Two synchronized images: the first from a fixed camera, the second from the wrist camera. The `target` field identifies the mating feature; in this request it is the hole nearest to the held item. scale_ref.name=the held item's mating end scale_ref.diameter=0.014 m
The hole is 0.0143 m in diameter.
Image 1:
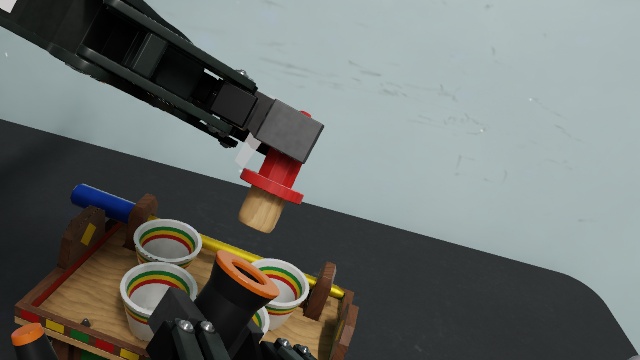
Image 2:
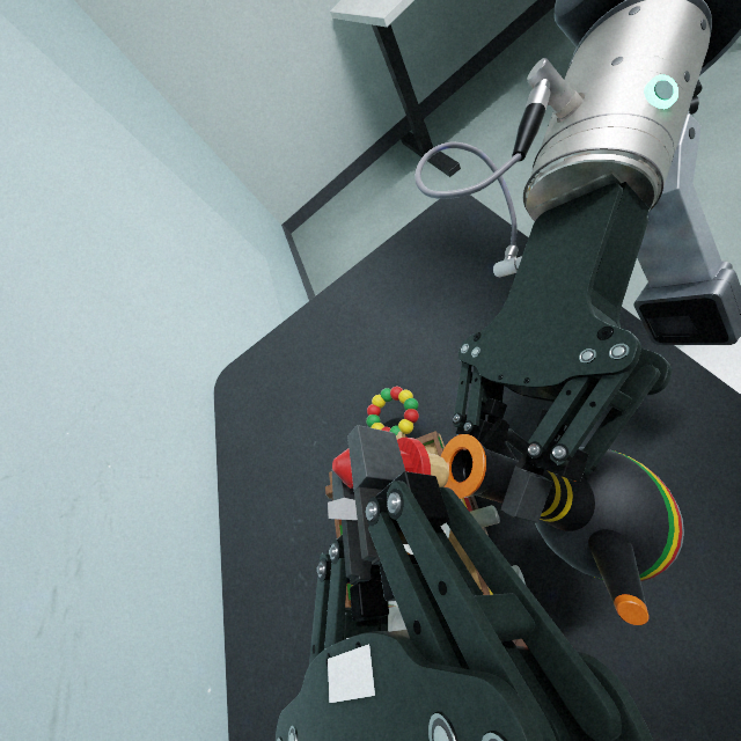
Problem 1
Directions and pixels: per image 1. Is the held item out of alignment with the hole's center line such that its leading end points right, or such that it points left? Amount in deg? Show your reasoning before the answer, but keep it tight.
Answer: Leading end at (253, 226)
30 mm back along its center line: (288, 151)
If it were straight, that would be at (301, 158)
The difference has a component of 14.8 px left
At about 2.76 px/mm, that's 14.8 / 2.76 = 5.4 mm
Its back end leans asin(5.4 / 30) = 10° that way, so its leading end points right
=> 10° right
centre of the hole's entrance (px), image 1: (249, 272)
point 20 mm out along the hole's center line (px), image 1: (280, 227)
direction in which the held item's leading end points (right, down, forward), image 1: [-0.42, 0.91, -0.01]
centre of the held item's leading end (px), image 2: (437, 472)
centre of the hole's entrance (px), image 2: (459, 465)
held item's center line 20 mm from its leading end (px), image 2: (397, 469)
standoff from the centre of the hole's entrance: 15.0 mm
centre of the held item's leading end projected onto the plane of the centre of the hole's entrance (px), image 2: (466, 481)
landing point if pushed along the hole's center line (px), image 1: (230, 260)

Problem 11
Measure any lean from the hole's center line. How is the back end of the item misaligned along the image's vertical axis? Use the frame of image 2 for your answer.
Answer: Tilted down

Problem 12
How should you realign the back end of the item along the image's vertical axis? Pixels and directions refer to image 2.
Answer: Tilt it up
